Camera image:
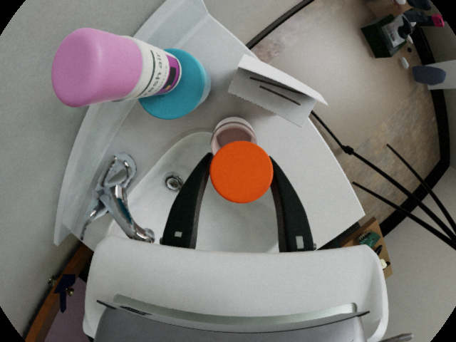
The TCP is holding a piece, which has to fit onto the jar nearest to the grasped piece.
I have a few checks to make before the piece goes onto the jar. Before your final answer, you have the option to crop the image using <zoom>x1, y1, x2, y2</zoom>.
<zoom>190, 80, 310, 200</zoom>
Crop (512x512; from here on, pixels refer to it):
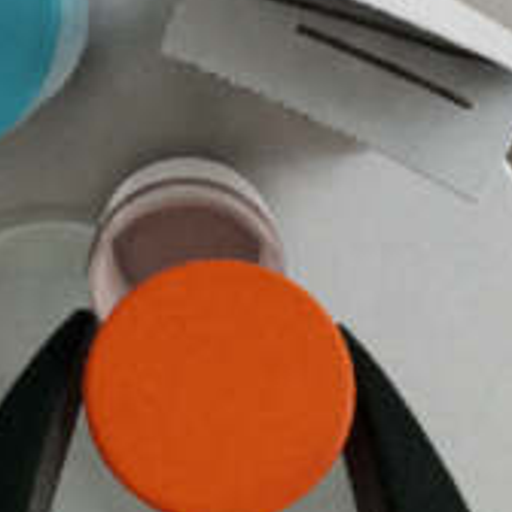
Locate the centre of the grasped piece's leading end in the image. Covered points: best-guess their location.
(217, 402)
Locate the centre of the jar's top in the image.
(186, 293)
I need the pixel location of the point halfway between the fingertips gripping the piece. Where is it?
(218, 347)
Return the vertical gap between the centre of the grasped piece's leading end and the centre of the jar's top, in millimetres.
35 mm
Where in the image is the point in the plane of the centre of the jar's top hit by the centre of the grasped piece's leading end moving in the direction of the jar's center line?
(213, 342)
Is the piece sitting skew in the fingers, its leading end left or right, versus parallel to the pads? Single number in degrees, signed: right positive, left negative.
0
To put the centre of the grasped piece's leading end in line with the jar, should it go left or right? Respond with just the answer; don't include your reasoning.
left
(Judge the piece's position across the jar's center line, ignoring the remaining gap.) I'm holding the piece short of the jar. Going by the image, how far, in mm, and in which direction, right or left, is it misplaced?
7 mm, right
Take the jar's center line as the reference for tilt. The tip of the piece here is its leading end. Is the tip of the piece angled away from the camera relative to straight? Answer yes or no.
yes
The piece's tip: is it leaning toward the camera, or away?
away
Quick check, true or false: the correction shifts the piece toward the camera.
True
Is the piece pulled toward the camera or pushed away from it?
pushed
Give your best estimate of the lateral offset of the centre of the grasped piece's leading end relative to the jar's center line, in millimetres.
15 mm
